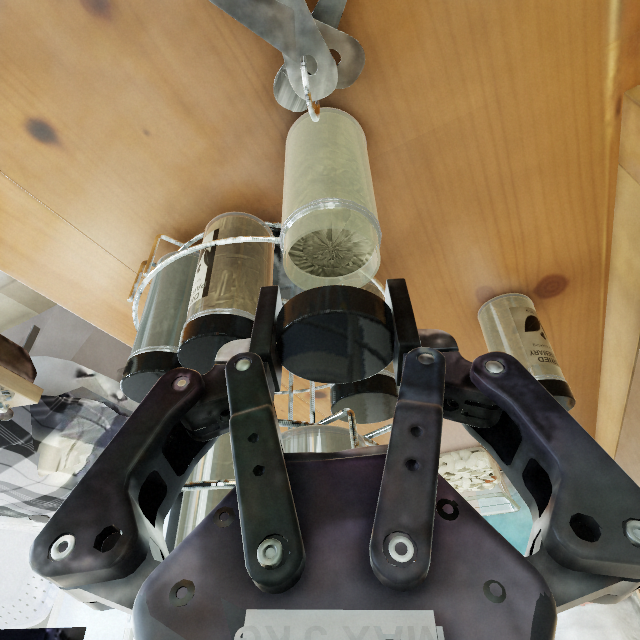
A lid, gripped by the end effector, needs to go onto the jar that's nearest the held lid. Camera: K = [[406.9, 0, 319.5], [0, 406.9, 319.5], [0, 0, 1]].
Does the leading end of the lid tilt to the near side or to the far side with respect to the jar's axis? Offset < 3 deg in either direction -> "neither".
Far side

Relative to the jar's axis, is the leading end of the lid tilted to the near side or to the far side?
Far side

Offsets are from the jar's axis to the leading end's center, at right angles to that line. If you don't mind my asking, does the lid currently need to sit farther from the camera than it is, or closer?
closer

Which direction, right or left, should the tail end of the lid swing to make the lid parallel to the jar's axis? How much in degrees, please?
Right, 1.0 deg

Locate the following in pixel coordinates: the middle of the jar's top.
(331,263)

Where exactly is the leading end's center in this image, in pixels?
(335,326)

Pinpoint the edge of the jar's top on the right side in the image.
(380,261)

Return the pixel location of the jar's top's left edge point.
(282,266)

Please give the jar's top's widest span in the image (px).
98 px

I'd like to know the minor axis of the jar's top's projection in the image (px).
69 px

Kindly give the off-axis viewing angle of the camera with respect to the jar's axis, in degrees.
45.6 deg

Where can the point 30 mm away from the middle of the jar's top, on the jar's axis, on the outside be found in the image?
(334,322)

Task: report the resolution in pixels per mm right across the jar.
2.4

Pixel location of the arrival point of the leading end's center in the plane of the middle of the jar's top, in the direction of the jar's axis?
(332,273)

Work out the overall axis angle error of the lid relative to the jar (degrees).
4.0 deg
